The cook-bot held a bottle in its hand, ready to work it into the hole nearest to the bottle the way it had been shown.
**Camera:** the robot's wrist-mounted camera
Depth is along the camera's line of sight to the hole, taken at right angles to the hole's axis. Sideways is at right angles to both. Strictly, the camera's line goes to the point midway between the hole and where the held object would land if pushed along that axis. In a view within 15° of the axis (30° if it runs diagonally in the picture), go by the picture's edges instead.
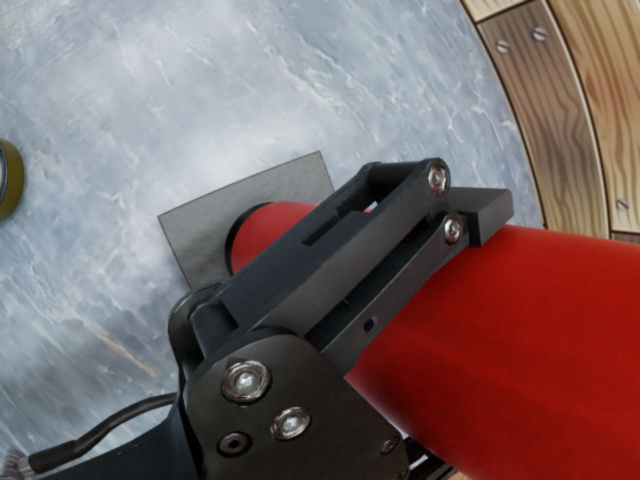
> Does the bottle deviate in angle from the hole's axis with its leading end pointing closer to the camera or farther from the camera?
closer
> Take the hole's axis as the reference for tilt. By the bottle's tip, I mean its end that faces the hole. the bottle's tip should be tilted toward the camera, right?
no
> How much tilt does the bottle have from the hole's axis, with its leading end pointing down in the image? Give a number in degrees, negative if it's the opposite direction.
0
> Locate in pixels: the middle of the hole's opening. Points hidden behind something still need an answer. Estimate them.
(273, 251)
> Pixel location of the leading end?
(281, 255)
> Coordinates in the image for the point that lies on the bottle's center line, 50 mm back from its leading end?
(325, 274)
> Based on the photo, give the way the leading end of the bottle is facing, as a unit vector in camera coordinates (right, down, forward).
[-0.52, -0.14, 0.84]
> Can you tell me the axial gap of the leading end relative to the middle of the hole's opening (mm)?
20.2 mm
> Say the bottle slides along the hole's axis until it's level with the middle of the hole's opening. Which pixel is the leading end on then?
(272, 250)
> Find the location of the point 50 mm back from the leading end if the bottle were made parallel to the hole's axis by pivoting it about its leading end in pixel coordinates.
(314, 269)
